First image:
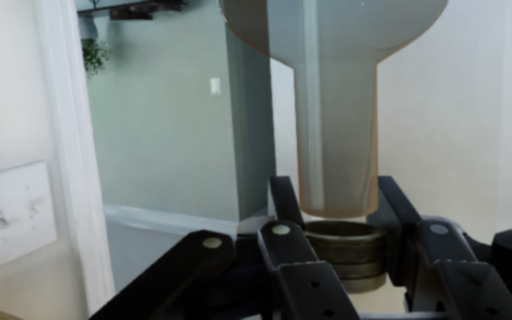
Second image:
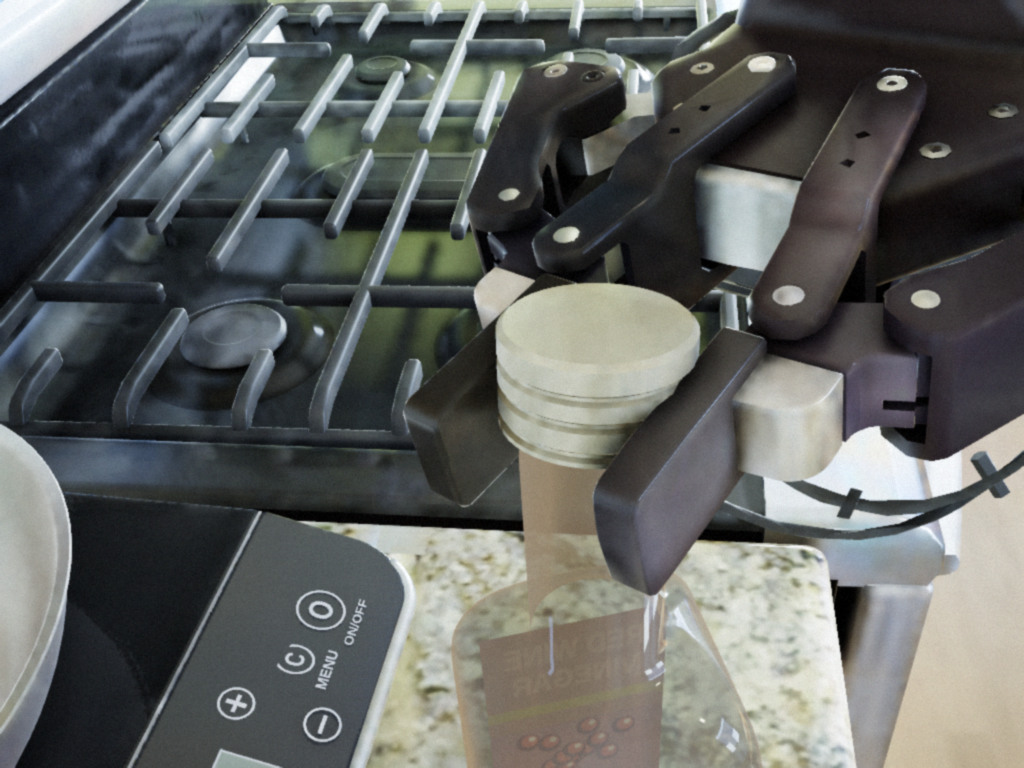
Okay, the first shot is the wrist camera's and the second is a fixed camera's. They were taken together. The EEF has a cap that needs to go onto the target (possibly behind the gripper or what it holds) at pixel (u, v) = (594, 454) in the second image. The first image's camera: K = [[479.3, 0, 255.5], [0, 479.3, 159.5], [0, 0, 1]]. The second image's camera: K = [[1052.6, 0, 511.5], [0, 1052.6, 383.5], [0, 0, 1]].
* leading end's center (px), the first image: (338, 228)
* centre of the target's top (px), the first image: (338, 205)
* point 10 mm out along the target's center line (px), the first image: (339, 235)
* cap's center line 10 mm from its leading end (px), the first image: (337, 258)
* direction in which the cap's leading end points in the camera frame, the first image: [0.01, -1.00, -0.07]
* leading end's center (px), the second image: (595, 417)
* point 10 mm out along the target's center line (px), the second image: (594, 406)
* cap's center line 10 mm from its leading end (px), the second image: (596, 361)
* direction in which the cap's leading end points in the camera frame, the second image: [0.02, 0.88, 0.48]
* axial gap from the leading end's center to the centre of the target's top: 7 mm
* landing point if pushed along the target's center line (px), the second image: (595, 451)
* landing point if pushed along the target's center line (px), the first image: (337, 206)
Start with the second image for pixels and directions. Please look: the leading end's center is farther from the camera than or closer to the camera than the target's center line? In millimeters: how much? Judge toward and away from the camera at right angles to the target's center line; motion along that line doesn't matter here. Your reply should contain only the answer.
1 mm farther
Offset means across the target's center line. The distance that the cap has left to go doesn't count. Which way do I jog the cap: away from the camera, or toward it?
toward
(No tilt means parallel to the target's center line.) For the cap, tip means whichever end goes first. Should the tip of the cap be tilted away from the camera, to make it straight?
Yes
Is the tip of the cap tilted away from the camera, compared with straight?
No
